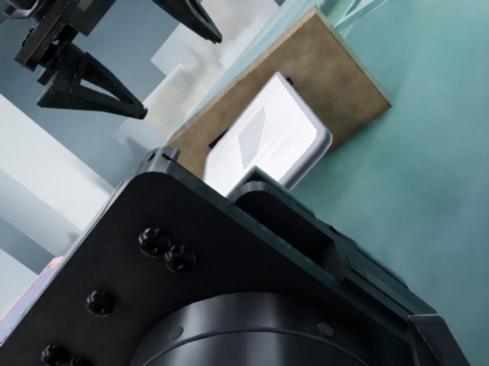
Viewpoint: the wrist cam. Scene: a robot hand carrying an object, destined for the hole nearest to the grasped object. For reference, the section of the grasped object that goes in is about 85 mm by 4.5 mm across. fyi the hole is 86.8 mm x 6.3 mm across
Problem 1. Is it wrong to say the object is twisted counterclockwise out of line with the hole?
No

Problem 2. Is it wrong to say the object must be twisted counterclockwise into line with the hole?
Yes

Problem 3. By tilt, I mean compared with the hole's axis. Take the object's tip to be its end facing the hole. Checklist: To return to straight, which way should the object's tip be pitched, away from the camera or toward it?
The tip should be pitched 12° toward the camera.

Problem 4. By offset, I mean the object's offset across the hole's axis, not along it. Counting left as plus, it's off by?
4.0 mm

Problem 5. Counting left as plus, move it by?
-4.0 mm

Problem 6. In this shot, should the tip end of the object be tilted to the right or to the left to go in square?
It should be tilted to the right.

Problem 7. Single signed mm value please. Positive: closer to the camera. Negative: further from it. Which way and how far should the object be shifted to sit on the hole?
-2.1
